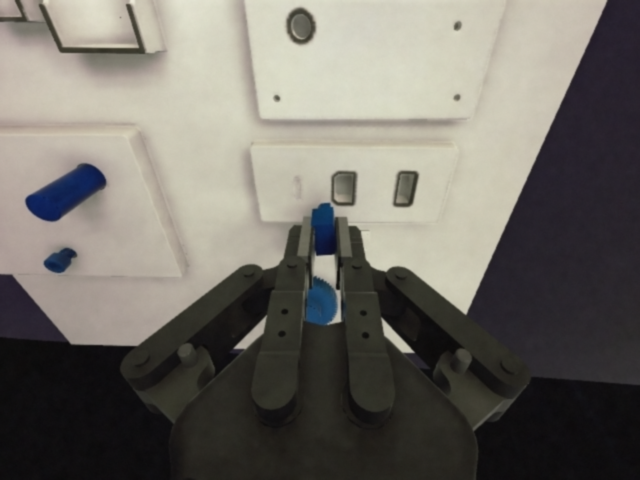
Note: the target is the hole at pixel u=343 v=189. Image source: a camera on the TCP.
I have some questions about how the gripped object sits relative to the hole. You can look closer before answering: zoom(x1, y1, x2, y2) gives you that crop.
zoom(280, 150, 380, 250)
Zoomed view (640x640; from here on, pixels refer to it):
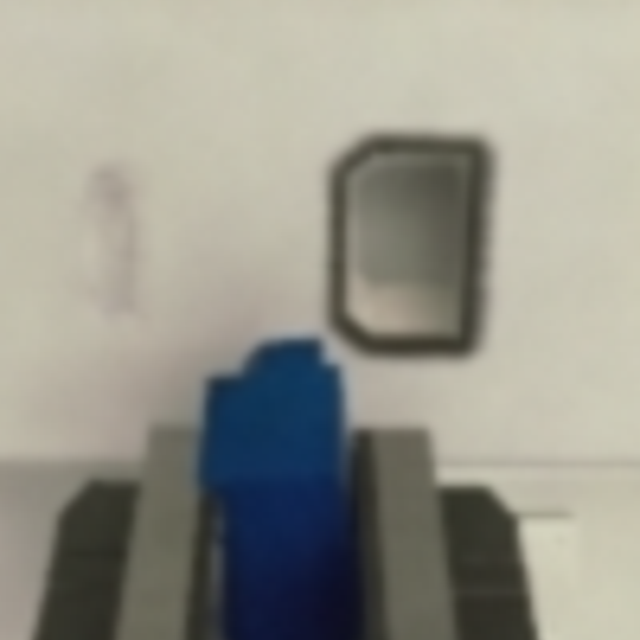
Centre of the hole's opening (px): [406, 250]
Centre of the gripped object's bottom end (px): [290, 415]
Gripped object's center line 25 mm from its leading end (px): [284, 573]
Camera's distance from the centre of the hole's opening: 18.2 cm
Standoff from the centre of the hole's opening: 7.9 mm
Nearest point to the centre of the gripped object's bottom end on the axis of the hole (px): [409, 290]
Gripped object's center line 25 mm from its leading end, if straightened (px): [286, 570]
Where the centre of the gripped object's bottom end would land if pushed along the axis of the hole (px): [292, 372]
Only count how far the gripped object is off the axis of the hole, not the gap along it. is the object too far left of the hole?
yes
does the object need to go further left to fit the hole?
no
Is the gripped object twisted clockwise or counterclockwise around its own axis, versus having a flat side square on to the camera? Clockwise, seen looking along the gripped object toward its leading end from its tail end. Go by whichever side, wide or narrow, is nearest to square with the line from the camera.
Counterclockwise
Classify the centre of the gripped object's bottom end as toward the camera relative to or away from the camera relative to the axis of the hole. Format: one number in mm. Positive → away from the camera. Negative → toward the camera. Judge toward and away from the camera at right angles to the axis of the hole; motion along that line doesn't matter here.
13.1
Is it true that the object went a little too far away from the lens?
Yes
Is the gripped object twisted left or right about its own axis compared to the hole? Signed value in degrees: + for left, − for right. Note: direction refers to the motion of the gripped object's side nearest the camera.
6.6
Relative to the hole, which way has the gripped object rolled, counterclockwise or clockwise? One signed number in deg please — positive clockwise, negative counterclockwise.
-6.6
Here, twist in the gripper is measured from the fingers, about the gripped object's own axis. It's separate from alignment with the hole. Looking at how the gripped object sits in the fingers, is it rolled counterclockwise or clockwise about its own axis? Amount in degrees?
Counterclockwise, 7.3°
